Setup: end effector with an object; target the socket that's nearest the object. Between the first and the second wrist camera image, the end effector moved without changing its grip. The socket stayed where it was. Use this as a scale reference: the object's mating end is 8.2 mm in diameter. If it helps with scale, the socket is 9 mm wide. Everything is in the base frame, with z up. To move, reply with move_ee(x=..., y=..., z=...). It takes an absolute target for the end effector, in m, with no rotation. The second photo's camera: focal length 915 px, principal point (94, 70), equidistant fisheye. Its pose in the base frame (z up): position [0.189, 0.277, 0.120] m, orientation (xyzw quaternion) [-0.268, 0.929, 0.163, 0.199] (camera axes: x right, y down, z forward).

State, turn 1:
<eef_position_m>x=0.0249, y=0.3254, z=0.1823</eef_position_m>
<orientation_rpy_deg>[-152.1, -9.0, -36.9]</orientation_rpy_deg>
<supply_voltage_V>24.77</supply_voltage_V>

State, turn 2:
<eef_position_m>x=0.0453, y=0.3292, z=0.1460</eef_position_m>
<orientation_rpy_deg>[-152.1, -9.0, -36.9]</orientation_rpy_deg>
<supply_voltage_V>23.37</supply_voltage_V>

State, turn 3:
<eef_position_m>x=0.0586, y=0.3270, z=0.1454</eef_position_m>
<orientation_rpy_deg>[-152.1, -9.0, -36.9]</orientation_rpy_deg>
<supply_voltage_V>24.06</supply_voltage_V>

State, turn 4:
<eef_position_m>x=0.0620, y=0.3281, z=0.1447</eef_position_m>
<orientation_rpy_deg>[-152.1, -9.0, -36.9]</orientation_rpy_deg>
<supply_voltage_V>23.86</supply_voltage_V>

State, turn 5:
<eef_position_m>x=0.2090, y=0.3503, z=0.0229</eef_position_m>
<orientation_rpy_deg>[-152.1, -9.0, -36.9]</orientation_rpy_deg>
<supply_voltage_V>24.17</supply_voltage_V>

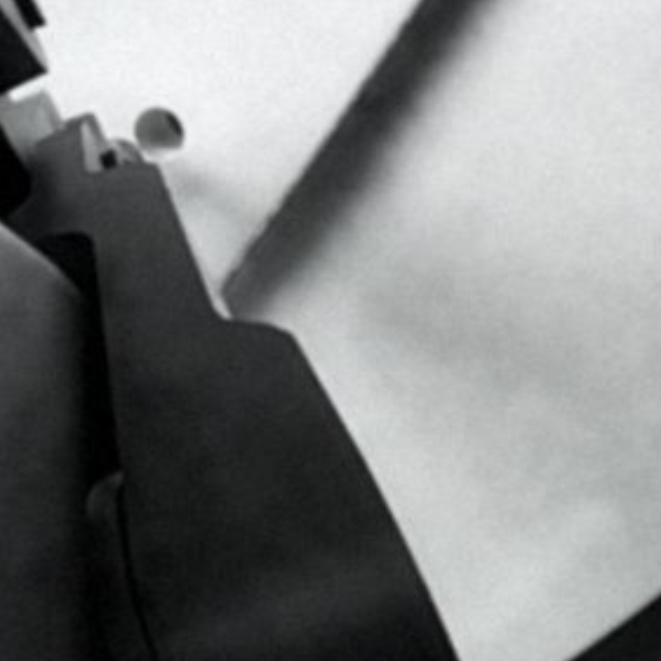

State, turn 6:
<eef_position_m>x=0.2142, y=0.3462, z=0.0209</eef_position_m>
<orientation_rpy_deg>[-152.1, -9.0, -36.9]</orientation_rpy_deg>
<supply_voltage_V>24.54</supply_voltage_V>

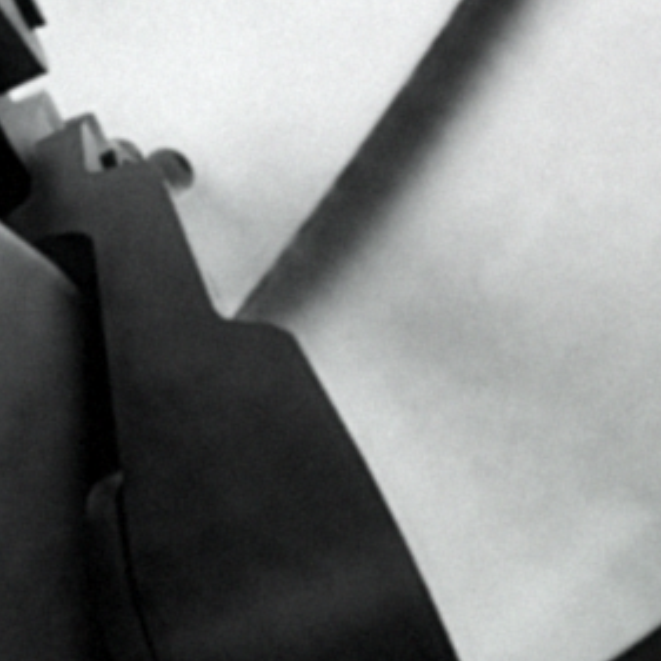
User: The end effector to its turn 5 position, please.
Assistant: move_ee(x=0.2090, y=0.3503, z=0.0229)
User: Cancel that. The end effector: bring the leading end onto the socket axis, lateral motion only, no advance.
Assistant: move_ee(x=0.2078, y=0.3469, z=0.0209)
